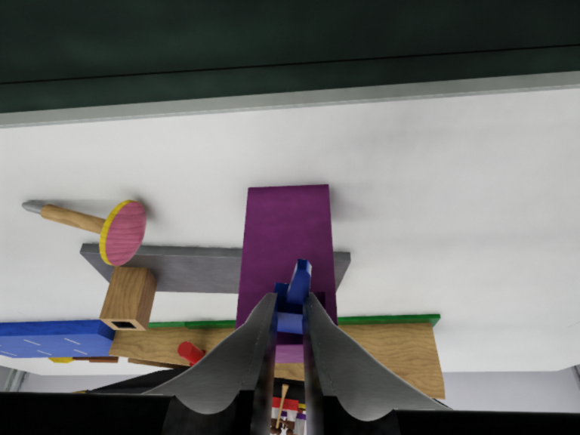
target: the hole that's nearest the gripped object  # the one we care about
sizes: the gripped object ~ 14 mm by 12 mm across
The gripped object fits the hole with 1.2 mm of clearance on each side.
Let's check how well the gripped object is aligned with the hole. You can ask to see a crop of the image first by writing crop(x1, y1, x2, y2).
crop(220, 240, 360, 380)
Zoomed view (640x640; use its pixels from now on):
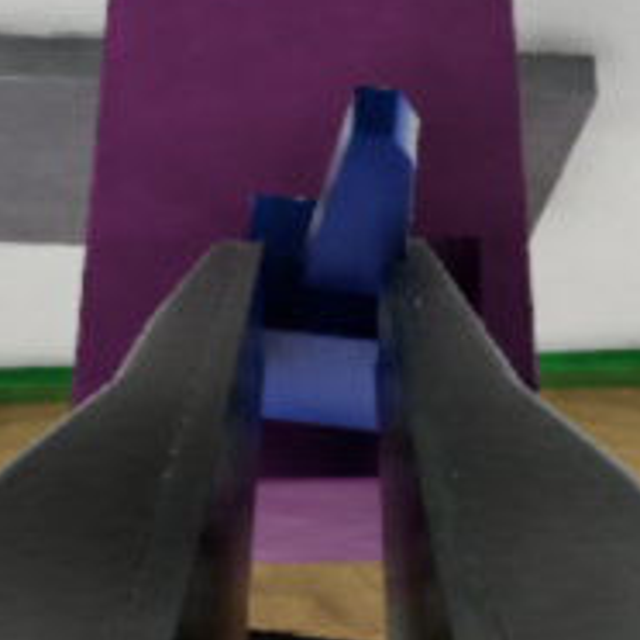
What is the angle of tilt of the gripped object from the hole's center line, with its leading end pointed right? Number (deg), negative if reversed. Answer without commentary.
-3.6
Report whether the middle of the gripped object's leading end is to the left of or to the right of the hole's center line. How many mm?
8 mm left
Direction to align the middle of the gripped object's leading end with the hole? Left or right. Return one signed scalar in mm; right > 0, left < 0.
+8
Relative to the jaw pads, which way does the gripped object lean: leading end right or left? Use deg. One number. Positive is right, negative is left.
+0.1
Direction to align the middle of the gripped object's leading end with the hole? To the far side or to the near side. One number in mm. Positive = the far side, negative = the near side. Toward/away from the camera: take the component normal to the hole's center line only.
+5
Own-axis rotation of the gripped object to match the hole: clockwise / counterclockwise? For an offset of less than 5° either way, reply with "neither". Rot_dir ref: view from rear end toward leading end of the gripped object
counterclockwise
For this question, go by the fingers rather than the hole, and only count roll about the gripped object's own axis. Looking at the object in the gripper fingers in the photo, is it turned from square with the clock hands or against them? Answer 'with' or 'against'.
with
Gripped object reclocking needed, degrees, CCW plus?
+5.9°
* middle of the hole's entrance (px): [401, 305]
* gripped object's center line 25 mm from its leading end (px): [324, 274]
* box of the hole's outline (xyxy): [321, 236, 485, 377]
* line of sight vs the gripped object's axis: 17.2°
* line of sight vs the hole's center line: 18.4°
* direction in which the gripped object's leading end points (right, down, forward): [0.02, 0.55, 0.83]
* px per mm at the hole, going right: 9.8
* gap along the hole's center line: 1 mm
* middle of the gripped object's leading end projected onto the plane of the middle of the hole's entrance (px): [328, 366]
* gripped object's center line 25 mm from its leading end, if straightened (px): [306, 278]
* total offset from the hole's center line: 10 mm
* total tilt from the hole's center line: 3.6°
